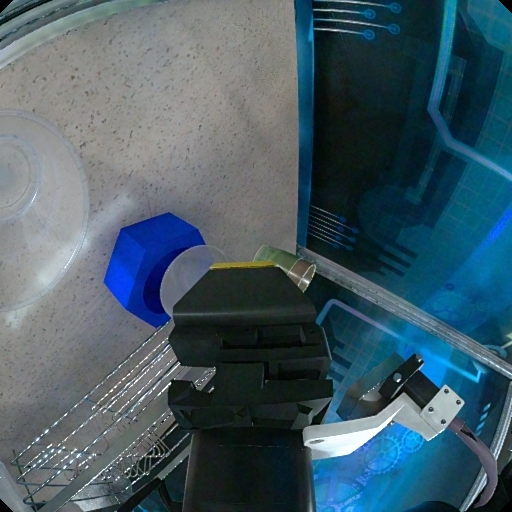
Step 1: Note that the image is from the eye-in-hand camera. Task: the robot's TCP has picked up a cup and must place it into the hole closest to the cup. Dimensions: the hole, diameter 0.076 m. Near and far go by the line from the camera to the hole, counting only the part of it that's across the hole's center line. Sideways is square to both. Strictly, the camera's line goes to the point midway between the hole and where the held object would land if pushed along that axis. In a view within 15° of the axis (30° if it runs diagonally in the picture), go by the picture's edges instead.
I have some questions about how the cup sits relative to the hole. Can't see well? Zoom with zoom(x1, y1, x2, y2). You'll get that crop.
zoom(90, 170, 270, 350)
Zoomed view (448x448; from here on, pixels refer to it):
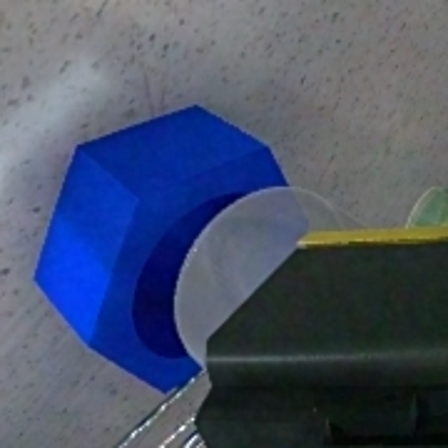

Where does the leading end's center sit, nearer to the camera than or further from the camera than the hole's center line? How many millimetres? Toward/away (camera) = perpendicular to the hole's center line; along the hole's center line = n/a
nearer, 13.7 mm

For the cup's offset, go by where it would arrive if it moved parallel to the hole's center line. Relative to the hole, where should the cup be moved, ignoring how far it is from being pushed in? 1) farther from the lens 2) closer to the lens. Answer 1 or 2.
1

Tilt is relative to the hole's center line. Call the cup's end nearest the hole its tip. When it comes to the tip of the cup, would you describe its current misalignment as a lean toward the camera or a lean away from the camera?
Away

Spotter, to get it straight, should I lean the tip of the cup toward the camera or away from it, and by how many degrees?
Toward the camera, 15.0°

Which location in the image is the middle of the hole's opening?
[211, 279]

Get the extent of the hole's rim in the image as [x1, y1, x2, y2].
[132, 193, 279, 357]

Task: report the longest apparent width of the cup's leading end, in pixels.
207 px

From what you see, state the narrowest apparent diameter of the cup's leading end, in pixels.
153 px

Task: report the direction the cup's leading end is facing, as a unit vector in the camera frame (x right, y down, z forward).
[-0.70, -0.33, 0.63]

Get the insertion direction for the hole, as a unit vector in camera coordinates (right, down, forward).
[-0.80, -0.44, 0.41]

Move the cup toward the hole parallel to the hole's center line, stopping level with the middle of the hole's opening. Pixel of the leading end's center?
[212, 243]
